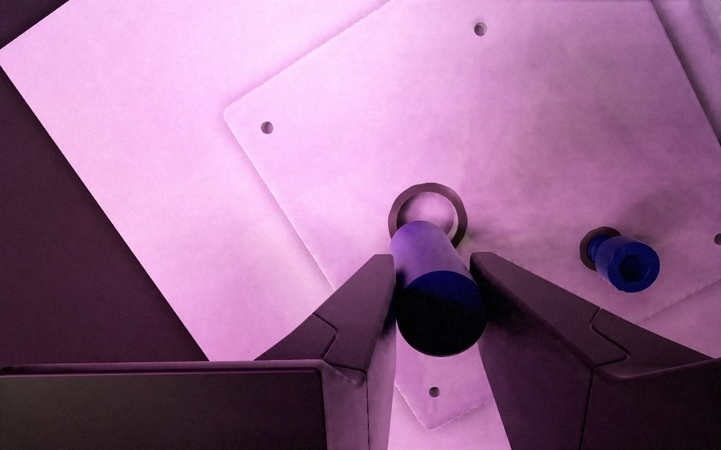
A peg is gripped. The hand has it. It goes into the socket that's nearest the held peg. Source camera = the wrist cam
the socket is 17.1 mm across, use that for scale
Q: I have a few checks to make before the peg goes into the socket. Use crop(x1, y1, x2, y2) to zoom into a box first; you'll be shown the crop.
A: crop(330, 160, 520, 350)
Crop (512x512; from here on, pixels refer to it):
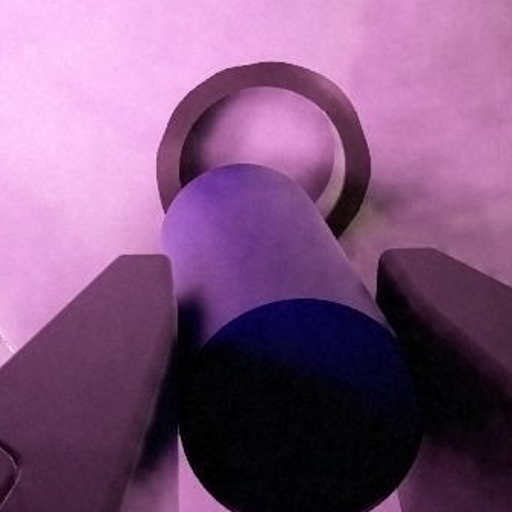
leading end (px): [241, 242]
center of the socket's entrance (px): [262, 169]
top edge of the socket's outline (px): [264, 86]
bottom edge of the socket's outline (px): [260, 250]
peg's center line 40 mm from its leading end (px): [288, 373]
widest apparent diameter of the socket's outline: 169 px
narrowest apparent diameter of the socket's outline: 160 px
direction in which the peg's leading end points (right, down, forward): [0.02, -0.19, 0.98]
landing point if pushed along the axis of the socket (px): [235, 225]
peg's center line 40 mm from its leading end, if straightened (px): [287, 378]

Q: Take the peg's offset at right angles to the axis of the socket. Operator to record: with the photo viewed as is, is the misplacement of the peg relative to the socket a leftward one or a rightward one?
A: Leftward

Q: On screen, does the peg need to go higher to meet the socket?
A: Yes

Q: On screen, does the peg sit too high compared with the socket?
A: No

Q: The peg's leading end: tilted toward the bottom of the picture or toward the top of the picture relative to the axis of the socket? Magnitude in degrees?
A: down, 1°
